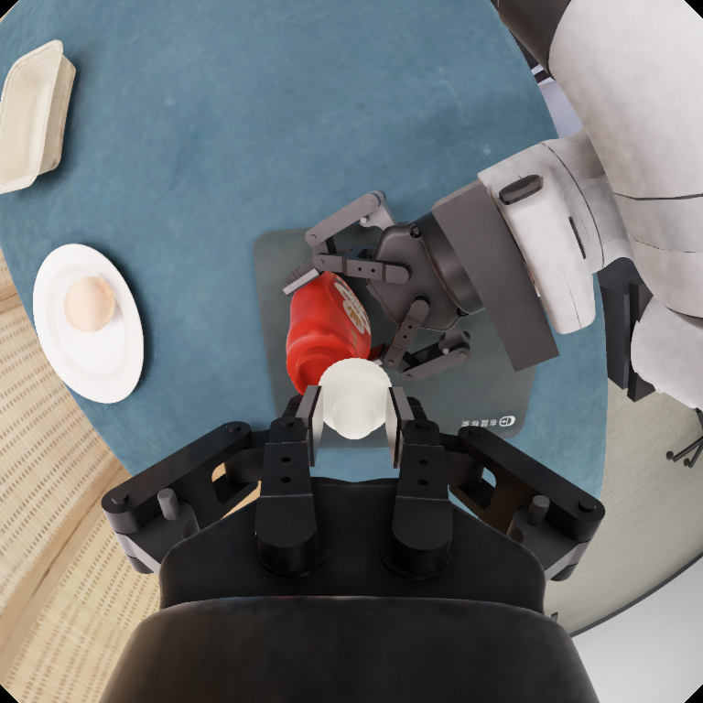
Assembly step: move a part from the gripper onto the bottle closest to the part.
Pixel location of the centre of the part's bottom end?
[354, 391]
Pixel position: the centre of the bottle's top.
[319, 379]
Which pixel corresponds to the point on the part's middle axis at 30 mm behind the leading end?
[354, 424]
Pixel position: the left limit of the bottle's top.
[292, 376]
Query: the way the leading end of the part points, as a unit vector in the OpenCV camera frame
[0.02, -0.39, 0.92]
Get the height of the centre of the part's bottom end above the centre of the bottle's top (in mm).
9.2 mm
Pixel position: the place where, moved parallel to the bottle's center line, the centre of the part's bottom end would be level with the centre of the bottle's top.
[355, 383]
